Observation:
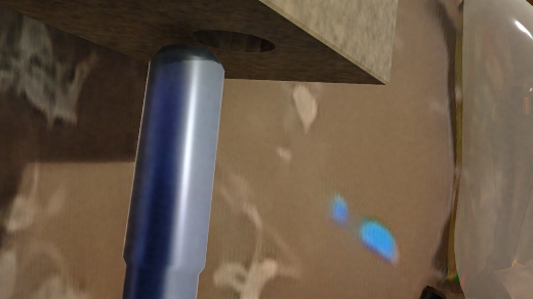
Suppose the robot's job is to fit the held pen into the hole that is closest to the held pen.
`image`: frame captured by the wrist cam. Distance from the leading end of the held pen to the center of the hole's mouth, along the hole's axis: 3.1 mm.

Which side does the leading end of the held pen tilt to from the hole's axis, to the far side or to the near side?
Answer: Far side
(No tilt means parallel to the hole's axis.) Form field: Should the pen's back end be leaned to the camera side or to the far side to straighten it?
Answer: The back end should be leaned 5.9° to the far side.
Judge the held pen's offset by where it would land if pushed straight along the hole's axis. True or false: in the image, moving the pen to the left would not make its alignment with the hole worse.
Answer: False
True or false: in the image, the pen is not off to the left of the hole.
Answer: False
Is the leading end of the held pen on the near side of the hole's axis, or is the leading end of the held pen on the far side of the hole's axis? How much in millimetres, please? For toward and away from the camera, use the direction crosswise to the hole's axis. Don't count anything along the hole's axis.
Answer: 0 mm
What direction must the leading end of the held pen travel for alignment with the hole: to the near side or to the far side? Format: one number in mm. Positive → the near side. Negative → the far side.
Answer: 0
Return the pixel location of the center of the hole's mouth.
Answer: (232, 41)
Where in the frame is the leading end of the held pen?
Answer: (188, 53)
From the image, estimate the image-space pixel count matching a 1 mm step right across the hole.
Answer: 5.9
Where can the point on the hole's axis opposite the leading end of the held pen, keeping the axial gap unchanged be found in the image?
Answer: (230, 59)
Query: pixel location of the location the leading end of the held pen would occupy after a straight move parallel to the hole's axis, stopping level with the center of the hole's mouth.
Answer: (191, 35)
